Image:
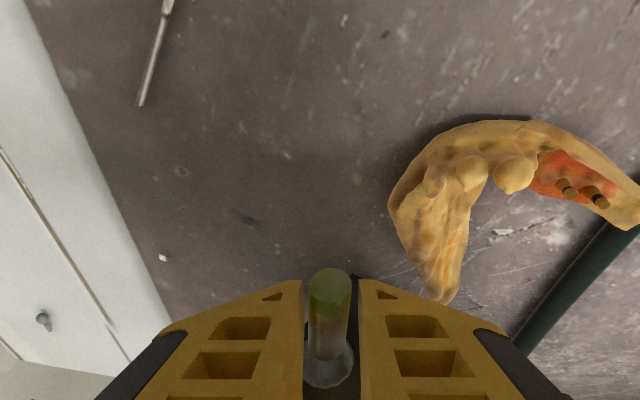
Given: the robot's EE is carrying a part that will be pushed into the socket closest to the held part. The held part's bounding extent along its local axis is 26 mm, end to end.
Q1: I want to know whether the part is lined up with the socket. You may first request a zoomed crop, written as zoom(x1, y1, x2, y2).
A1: zoom(250, 230, 420, 400)
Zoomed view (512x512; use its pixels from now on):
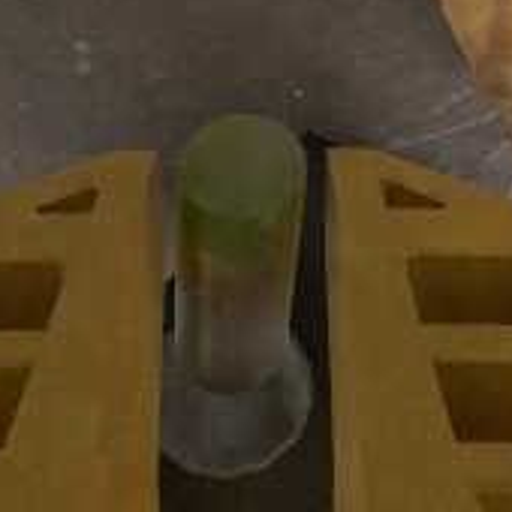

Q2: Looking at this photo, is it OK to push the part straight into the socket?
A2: Not yet. Shift the part 3 mm nearer to the camera. Then push it straight in.
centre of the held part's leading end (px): (230, 339)
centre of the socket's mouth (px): (227, 385)
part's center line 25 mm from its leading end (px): (239, 175)
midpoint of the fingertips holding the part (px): (244, 183)
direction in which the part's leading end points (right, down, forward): [-0.02, 0.82, 0.58]
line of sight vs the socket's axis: 30.0°
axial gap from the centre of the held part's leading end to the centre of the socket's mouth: 3 mm
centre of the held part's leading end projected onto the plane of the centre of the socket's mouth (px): (230, 355)
